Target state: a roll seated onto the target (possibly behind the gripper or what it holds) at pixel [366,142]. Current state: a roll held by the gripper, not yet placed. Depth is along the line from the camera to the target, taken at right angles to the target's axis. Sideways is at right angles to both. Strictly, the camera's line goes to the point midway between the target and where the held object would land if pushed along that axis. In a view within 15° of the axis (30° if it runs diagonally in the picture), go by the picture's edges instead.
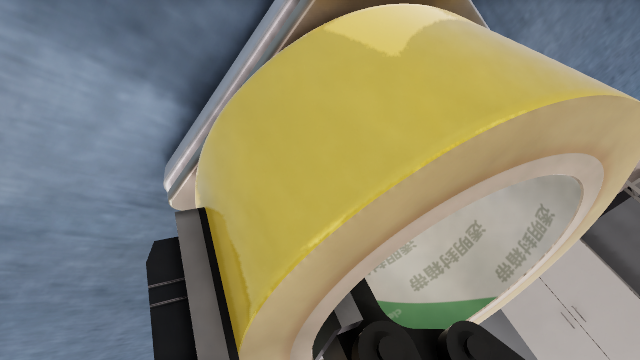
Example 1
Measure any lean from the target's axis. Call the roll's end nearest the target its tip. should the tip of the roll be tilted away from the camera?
no

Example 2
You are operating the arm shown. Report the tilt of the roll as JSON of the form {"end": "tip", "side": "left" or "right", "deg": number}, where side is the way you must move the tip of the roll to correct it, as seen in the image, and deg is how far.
{"end": "tip", "side": "right", "deg": 4}

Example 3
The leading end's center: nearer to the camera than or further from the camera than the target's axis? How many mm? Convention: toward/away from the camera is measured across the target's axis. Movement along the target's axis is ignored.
Further, 1 mm
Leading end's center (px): (360, 172)
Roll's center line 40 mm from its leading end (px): (432, 266)
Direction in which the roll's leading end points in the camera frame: [-0.40, -0.64, 0.66]
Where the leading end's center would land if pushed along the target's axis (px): (350, 156)
